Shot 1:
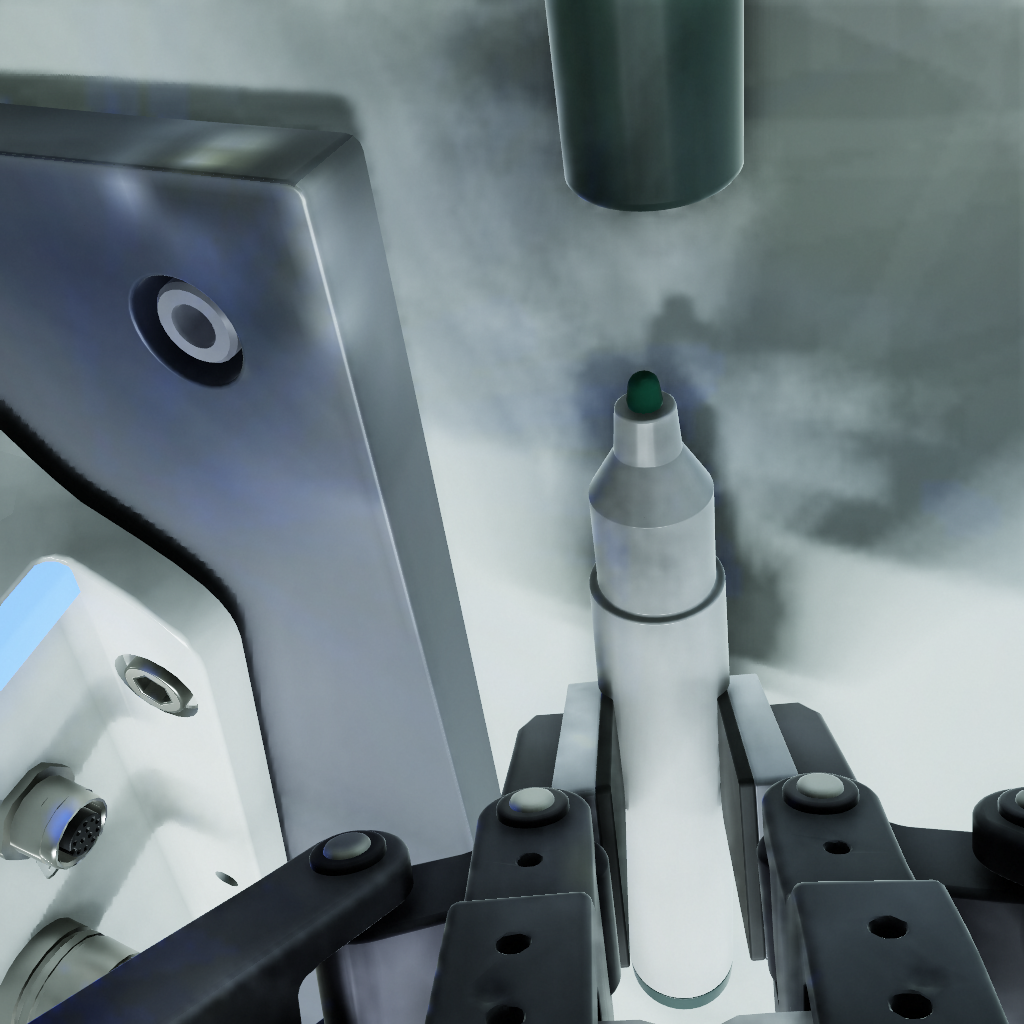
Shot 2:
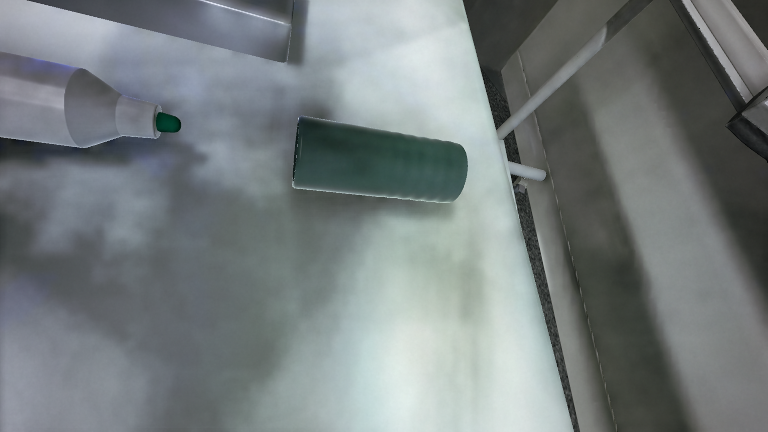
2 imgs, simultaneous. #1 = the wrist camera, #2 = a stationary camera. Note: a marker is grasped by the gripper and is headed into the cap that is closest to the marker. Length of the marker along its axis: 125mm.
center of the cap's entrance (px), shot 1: (653, 169)
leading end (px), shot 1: (642, 373)
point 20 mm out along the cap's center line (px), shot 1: (662, 342)
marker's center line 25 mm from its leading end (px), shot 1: (654, 545)
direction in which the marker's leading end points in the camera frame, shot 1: [-0.13, -0.78, -0.61]
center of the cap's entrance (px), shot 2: (295, 152)
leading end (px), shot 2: (180, 125)
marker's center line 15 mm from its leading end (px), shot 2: (91, 110)
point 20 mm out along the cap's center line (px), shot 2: (200, 139)
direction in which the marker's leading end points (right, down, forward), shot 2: [0.92, 0.09, 0.39]
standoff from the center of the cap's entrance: 24 mm
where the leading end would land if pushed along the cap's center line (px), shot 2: (296, 142)
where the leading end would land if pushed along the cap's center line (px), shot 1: (628, 171)
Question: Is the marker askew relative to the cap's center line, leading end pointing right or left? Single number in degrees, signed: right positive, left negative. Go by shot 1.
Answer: 0
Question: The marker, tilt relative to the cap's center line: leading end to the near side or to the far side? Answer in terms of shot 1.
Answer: far side
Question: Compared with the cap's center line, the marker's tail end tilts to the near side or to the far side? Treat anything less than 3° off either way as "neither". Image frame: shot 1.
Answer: near side
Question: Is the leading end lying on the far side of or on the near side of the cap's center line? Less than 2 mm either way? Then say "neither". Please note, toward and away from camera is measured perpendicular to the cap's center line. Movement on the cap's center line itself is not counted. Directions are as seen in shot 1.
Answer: neither
